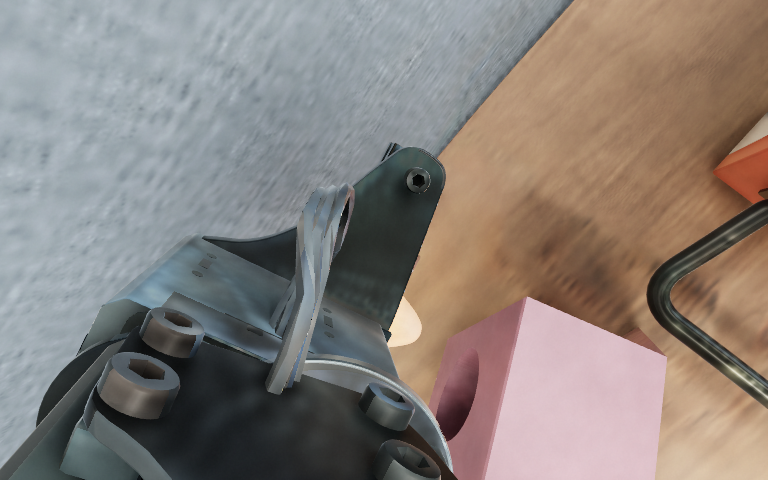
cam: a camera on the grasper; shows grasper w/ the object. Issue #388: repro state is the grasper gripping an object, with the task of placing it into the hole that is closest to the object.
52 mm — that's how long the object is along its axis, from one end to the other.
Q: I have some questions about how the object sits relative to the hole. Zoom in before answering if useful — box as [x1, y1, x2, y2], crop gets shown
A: [380, 200, 660, 480]
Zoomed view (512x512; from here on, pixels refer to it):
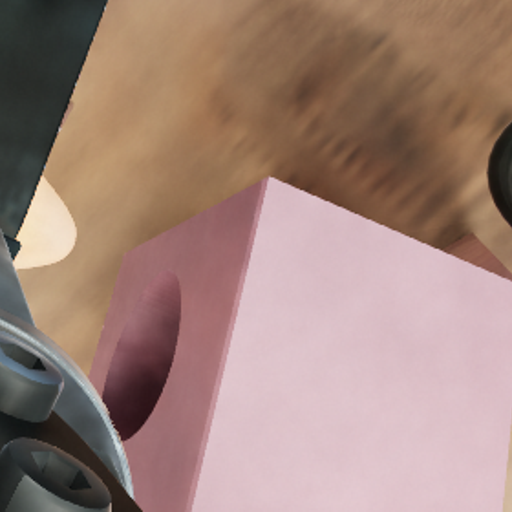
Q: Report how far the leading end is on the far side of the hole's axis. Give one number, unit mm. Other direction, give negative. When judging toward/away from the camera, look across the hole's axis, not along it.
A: -12.9
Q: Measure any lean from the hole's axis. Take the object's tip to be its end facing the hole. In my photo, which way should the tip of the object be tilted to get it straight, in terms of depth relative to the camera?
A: Toward the camera
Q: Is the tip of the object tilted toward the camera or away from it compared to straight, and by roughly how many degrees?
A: Away from the camera, 9°
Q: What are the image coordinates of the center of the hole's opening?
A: (140, 355)
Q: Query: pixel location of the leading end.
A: (71, 244)
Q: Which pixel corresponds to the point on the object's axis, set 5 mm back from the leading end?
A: (48, 234)
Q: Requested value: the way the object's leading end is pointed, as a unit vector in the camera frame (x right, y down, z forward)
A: [0.88, 0.42, 0.24]
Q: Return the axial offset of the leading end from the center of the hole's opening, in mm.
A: 24.0 mm
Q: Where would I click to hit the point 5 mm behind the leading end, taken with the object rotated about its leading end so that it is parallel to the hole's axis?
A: (47, 234)
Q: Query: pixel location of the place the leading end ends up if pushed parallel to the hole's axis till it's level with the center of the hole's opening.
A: (187, 292)
